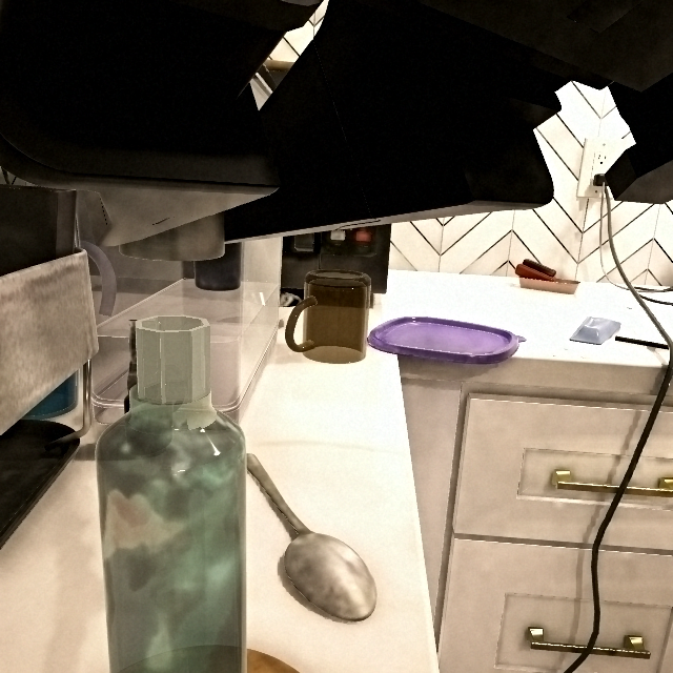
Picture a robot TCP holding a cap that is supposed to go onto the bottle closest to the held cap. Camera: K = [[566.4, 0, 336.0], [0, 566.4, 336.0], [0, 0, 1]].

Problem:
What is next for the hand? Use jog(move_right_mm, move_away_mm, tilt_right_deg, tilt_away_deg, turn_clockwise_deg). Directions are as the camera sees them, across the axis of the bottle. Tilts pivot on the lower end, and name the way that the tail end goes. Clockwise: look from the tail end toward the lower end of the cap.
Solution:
jog(-0.4, 3.0, 0, 1, 0)
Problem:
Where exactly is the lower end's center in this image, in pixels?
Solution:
(173, 253)
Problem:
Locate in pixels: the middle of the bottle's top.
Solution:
(172, 323)
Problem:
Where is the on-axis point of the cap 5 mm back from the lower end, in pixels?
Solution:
(172, 231)
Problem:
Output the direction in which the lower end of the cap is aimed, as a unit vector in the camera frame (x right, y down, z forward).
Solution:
[-0.06, 0.96, 0.28]
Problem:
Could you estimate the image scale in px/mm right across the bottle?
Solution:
4.3
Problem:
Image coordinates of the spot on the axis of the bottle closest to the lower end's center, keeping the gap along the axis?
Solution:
(171, 251)
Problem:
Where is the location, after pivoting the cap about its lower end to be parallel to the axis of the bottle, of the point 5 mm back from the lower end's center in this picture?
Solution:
(172, 231)
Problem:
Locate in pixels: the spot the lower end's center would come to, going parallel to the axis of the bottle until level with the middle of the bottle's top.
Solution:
(174, 326)
